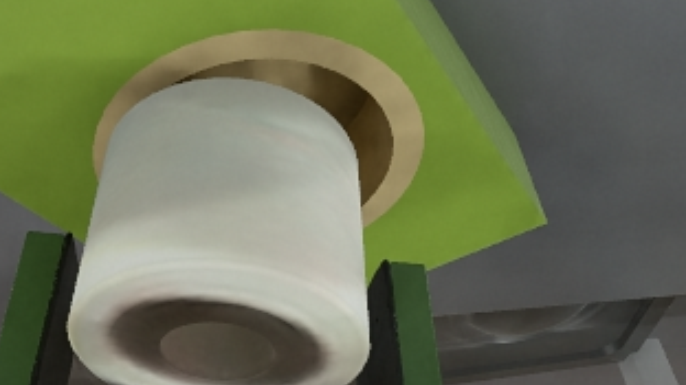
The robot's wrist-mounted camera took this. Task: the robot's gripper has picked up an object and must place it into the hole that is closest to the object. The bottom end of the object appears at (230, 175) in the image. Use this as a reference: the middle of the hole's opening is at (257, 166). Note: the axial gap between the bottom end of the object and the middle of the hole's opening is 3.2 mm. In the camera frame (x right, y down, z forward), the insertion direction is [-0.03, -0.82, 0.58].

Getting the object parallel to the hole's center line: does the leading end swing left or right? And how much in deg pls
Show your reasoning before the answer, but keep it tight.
Leading end at (230, 175)
30 mm back along its center line: (222, 281)
If it were straight, that would be at (236, 284)
The difference has a component of 13.7 px left
At about 4.86 px/mm, that's 13.7 / 4.86 = 2.8 mm
Its back end leans asin(2.8 / 30) = 5° that way, so its leading end points right
So: left, 5°
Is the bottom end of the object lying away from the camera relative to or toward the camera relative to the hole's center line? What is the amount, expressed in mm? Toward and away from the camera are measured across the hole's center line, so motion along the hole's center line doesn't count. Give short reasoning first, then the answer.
Leading end at (230, 175), hole at (257, 166)
Gap along the axis ≈ 3.2 mm
Pushed straight in, it lands at (230, 164)
Its miss has a component of 3.1 px toward the camera
Scale that way ≈ 2.93 px/mm
Offset = 3.1 / 2.93 = 1.1 mm
So: toward, 1.1 mm
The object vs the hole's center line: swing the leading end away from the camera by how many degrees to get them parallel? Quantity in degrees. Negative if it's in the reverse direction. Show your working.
If it were straight, the object would be seen about 48° from end-on
It's seen about 47° from end-on
Its back end leans 48 - 47 = 1° toward the camera, so its leading end points away from the camera
So: -1
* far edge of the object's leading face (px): (237, 251)
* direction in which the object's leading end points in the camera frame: [0.07, -0.80, 0.60]
